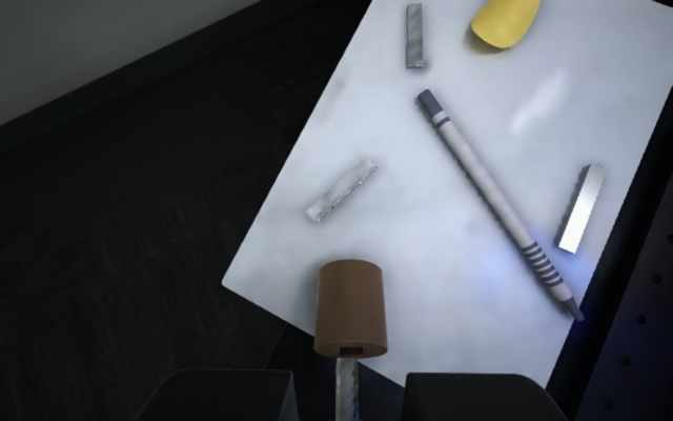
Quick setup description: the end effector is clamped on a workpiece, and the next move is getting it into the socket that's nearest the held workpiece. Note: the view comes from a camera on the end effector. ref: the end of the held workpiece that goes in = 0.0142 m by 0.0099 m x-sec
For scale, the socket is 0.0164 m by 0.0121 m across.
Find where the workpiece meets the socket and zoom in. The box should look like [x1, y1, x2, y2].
[290, 311, 400, 421]
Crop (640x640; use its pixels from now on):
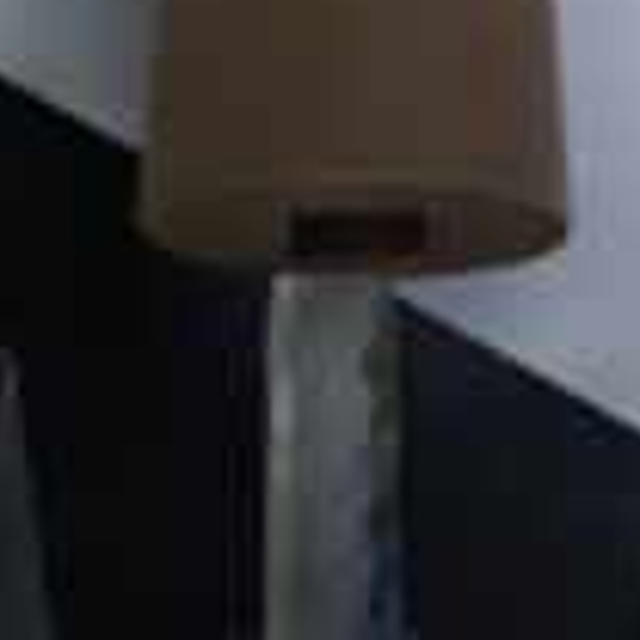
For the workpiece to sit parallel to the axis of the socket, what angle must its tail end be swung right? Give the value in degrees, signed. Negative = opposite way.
0
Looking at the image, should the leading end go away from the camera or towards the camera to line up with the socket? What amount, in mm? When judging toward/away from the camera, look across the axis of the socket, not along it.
Unclear from this view: probably between 2 mm towards and 8 mm away. A closer look or another angle would help.
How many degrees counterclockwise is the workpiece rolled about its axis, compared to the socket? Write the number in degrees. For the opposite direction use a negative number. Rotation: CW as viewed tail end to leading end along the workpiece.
-4
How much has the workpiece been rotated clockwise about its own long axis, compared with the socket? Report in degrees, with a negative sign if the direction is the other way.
4
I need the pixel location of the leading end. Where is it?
(329, 287)
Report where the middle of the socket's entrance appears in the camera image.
(354, 234)
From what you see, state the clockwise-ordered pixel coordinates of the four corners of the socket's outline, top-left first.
(279, 211), (426, 212), (424, 256), (289, 255)
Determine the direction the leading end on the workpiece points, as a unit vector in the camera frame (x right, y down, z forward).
[0.02, -0.81, 0.58]
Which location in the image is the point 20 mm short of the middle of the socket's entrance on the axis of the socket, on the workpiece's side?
(356, 501)
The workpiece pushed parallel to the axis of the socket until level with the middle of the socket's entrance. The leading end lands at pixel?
(328, 234)
